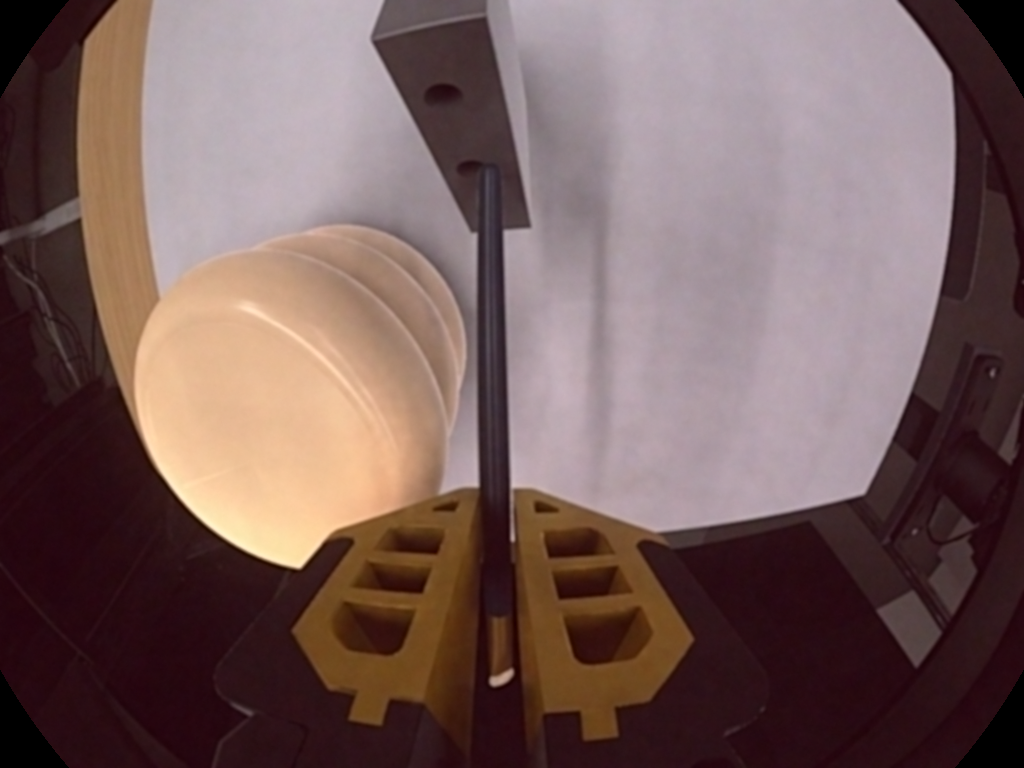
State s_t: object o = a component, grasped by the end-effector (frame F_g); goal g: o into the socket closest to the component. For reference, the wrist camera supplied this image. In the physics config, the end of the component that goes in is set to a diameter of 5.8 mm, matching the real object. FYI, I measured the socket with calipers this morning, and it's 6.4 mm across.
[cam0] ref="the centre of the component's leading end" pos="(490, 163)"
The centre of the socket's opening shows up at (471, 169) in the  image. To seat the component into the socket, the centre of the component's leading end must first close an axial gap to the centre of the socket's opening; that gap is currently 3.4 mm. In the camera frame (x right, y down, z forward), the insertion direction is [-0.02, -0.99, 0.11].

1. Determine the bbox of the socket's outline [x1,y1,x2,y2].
[456, 160, 487, 178]
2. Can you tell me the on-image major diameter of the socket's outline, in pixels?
32
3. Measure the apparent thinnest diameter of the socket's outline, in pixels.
18
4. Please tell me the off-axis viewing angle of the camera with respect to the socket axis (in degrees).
53
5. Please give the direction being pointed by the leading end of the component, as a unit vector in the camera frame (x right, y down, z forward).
[0.00, -0.95, -0.32]
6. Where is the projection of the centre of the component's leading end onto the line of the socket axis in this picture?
(471, 182)
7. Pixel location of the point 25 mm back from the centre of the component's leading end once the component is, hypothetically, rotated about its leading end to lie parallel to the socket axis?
(489, 286)
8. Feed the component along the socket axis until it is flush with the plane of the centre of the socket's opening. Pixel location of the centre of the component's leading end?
(490, 150)
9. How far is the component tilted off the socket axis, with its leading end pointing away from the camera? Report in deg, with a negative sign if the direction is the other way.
-25
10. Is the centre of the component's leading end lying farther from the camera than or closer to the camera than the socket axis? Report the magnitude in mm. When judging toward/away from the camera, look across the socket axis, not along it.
6.5 mm closer
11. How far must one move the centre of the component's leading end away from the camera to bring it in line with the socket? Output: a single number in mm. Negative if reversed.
+6.5
